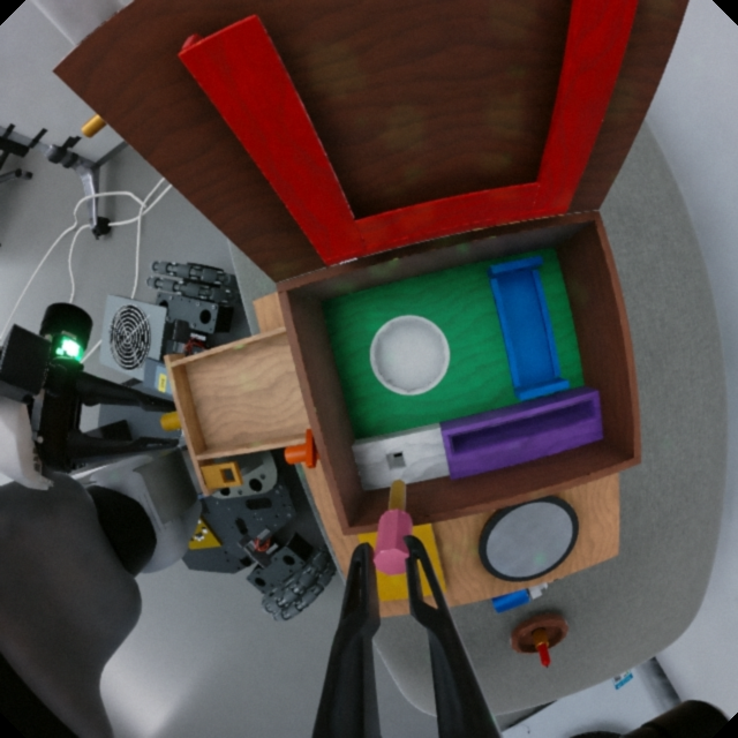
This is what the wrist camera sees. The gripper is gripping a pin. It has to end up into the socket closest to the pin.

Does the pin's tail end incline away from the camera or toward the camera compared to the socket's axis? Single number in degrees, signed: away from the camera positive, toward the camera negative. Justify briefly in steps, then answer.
Leading end at [398, 482]
50 mm back along its center line: [392, 559]
If it were straight, that would be at [387, 547]
The difference has a component of 10.6 px away from the camera
At about 2.54 px/mm, that's 10.6 / 2.54 = 4.2 mm
Its tail end leans asin(4.2 / 50) = 5° that way, so its leading end points toward the camera
So: +5
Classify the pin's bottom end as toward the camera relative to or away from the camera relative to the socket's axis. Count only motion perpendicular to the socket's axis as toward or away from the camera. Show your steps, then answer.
Leading end at [398, 482], socket at [396, 461]
Gap along the axis ≈ 20.0 mm
Pushed straight in, it lands at [401, 466]
Its miss has a component of 4.1 px away from the camera
Scale that way ≈ 1.9 px/mm
Offset = 4.1 / 1.9 = 2.2 mm
So: away
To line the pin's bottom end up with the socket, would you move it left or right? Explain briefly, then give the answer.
Leading end at [398, 482], socket at [396, 461]
Gap along the axis ≈ 20.0 mm
Pushed straight in, it lands at [401, 466]
Its miss has a component of 5.4 px right
Scale that way ≈ 2.05 px/mm
Offset = 5.4 / 2.05 = 2.6 mm
So: left
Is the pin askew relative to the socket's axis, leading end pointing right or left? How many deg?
left, 3°
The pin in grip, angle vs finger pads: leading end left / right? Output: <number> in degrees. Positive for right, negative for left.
0
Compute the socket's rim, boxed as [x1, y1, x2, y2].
[386, 451, 406, 470]
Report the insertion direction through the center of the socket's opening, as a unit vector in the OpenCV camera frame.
[0.15, -0.10, 0.98]
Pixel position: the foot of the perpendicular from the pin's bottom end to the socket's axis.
[393, 477]
